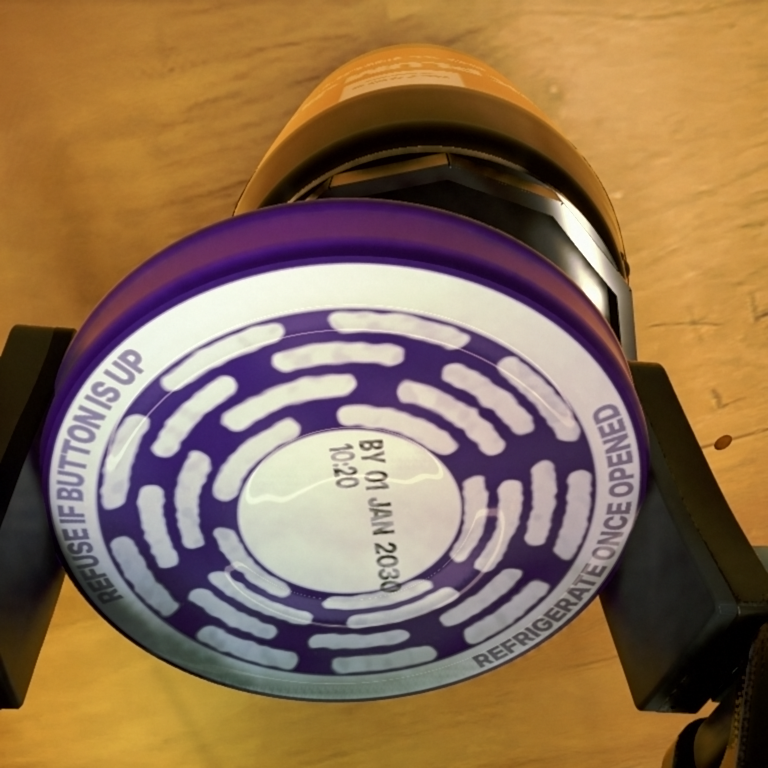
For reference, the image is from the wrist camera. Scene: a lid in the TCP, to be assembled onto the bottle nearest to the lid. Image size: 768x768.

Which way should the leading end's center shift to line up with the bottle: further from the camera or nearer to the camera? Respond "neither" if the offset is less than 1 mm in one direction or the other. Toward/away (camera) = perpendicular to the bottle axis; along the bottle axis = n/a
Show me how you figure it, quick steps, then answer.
Leading end at (348, 466), bottle at (427, 377)
Gap along the axis ≈ 23.6 mm
Pushed straight on, it lands at (358, 379)
Its miss has a component of 4.2 px further from the camera
Scale that way ≈ 6.41 px/mm
Offset = 4.2 / 6.41 = 0.7 mm
=> neither
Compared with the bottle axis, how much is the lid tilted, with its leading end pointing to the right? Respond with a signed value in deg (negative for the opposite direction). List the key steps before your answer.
Leading end at (348, 466)
10 mm back along its center line: (350, 527)
If it were straight, that would be at (343, 515)
The difference has a component of 7.4 px to the right
At about 9.41 px/mm, that's 7.4 / 9.41 = 0.8 mm
Its rear end leans asin(0.8 / 10) = 5° that way, so its leading end points to the left
=> -5
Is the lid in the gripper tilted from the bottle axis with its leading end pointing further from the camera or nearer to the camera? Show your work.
Leading end at (348, 466)
10 mm back along its center line: (350, 527)
If it were straight, that would be at (343, 515)
The difference has a component of 12.8 px further from the camera
At about 7.83 px/mm, that's 12.8 / 7.83 = 1.6 mm
Its rear end leans asin(1.6 / 10) = 9° that way, so its leading end points nearer to the camera
=> Nearer
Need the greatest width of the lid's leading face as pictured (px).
585 px
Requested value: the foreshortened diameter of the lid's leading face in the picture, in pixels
452 px
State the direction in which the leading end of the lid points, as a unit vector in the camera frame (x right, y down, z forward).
[-0.06, -0.57, 0.82]
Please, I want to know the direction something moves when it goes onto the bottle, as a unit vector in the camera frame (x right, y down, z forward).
[0.02, -0.43, 0.90]
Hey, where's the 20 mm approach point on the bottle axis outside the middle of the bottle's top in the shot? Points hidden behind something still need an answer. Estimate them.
(432, 448)
